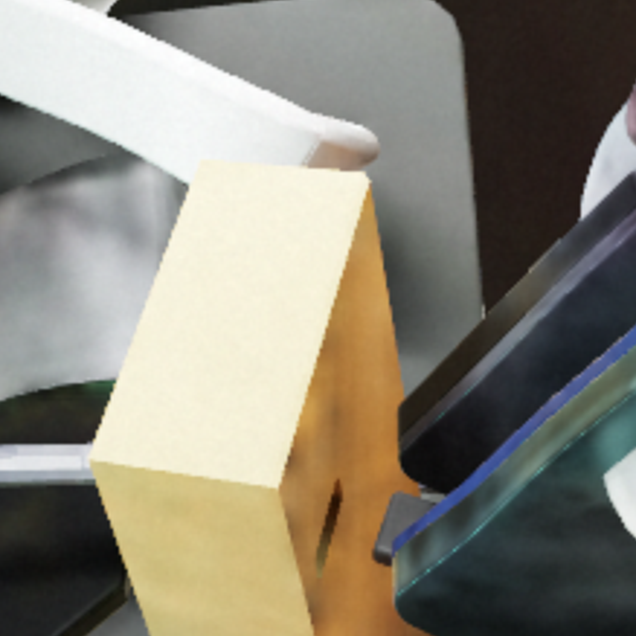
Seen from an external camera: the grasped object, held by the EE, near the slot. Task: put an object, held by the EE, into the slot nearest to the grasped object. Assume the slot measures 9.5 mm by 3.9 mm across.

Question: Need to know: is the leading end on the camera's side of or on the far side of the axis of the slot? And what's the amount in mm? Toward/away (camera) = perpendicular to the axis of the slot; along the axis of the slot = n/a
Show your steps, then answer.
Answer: Leading end at (381, 524), slot at (328, 527)
Gap along the axis ≈ 4.2 mm
Pushed straight in, it lands at (336, 517)
Its miss has a component of 6.6 px away from the camera
Scale that way ≈ 2.46 px/mm
Offset = 6.6 / 2.46 = 2.7 mm
Final answer: 2.7 mm to the far side
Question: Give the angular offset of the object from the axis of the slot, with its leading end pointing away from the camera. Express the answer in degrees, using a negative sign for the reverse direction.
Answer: -10
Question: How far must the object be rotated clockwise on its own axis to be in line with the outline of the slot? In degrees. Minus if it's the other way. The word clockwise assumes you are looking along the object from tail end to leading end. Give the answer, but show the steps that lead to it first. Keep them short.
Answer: Across its leading end, its midline runs from (371, 556) to (391, 493)
Matched to the slot, that would run from (370, 560) to (392, 489)
So it's rolled about 9° clockwise
Final answer: -9
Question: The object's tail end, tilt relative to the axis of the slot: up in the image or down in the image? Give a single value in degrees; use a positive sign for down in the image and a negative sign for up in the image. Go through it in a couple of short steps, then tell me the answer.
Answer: Leading end at (381, 524)
10 mm back along its center line: (487, 558)
If it were straight, that would be at (490, 540)
The difference has a component of 17.7 px down in the image
At about 11.2 px/mm, that's 17.7 / 11.2 = 1.6 mm
Its tail end leans asin(1.6 / 10) = 9° that way, so its leading end points up in the image
Final answer: 9
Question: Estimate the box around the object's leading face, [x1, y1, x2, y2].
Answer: [369, 485, 392, 563]
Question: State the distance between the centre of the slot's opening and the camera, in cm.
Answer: 18.4 cm
